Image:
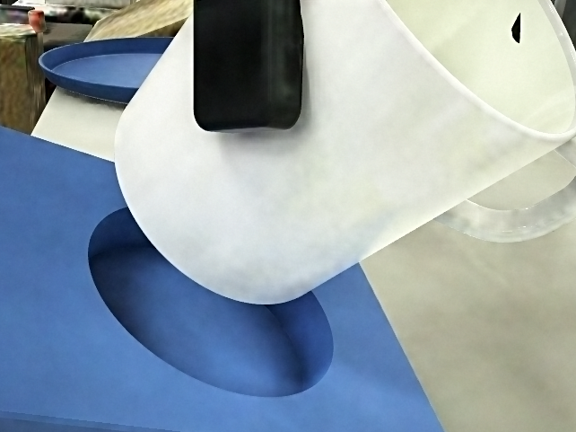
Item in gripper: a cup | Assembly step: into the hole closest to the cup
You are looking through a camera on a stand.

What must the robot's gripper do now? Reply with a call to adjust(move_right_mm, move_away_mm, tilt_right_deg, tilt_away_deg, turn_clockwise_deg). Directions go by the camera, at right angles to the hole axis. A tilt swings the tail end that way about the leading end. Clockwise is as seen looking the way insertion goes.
adjust(11.0, -11.5, -12, 17, 0)
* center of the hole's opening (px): [219, 291]
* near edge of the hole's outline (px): [176, 369]
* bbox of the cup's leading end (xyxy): [112, 83, 330, 306]
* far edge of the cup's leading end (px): [280, 130]
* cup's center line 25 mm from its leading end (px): [290, 136]
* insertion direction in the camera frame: [-0.52, 0.73, 0.45]
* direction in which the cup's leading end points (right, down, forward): [-0.62, 0.44, 0.65]
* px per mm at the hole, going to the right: 3.9
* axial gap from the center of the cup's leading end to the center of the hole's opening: 21.1 mm
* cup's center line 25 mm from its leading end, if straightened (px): [280, 109]
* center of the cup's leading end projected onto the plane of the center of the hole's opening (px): [196, 249]
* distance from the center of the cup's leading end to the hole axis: 16.0 mm
